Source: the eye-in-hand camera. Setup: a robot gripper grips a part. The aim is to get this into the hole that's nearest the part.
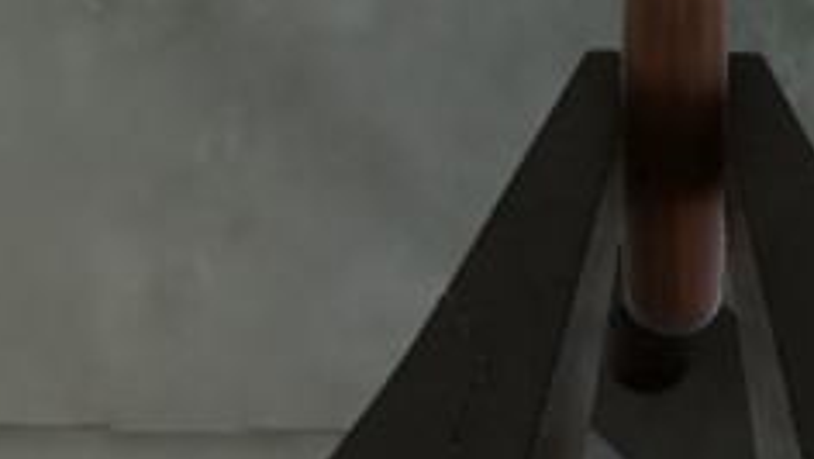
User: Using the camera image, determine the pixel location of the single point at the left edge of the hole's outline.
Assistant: x=598, y=344
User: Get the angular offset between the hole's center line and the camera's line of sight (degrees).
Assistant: 25 degrees
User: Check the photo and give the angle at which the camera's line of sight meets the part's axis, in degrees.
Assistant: 30 degrees
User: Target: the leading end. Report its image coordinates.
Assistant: x=672, y=299
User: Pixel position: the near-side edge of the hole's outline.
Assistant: x=647, y=393
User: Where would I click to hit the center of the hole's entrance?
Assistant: x=647, y=344
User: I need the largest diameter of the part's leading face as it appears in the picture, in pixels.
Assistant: 92 px
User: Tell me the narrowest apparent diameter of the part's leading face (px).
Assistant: 83 px
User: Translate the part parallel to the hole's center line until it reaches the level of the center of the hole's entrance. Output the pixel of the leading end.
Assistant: x=672, y=344
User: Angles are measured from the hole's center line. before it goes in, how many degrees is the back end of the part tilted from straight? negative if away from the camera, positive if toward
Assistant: -3°
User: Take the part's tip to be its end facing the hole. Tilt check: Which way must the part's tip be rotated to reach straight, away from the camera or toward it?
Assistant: The tip must be rotated 3° away from the camera.
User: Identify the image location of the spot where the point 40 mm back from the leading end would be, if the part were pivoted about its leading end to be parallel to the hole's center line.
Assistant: x=672, y=112
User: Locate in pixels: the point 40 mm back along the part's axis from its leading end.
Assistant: x=673, y=94
